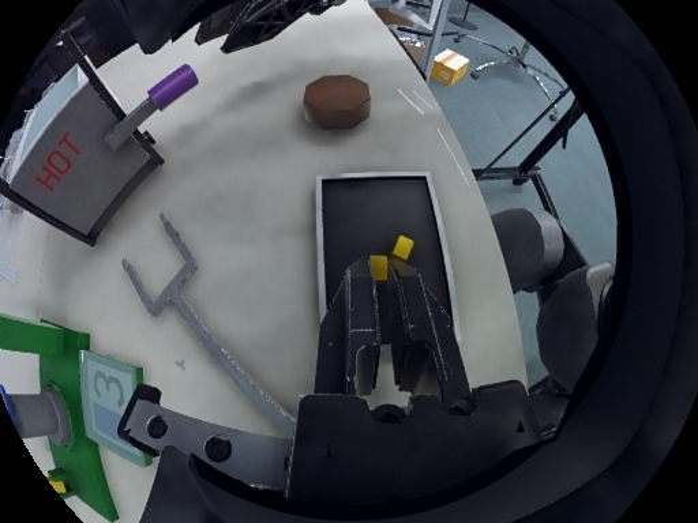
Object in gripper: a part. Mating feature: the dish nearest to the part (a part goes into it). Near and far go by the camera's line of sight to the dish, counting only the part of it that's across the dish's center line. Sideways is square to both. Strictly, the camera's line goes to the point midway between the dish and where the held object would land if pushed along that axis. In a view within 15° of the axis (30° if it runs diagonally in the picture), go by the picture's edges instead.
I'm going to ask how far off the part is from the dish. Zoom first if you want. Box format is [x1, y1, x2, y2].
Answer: [150, 113, 560, 523]
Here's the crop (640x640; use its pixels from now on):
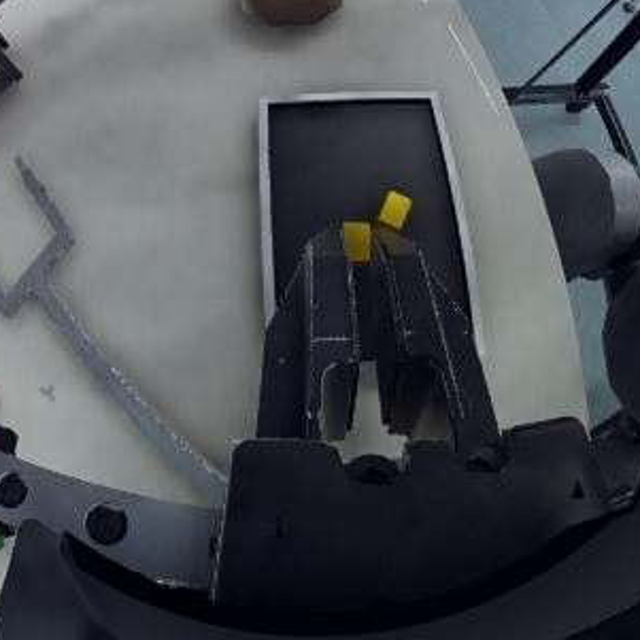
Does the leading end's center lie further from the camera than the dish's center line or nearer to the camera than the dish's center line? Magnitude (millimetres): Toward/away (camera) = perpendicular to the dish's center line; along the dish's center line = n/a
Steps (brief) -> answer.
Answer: Leading end at (354, 247), dish at (366, 215)
Gap along the axis ≈ 5.4 mm
Pushed straight in, it lands at (352, 252)
Its miss has a component of 39.4 px nearer to the camera
Scale that way ≈ 3.2 px/mm
Offset = 39.4 / 3.2 = 12.3 mm
Answer: nearer, 12.3 mm
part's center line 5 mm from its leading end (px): (355, 244)
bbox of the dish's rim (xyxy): [266, 97, 476, 369]
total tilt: 6 deg
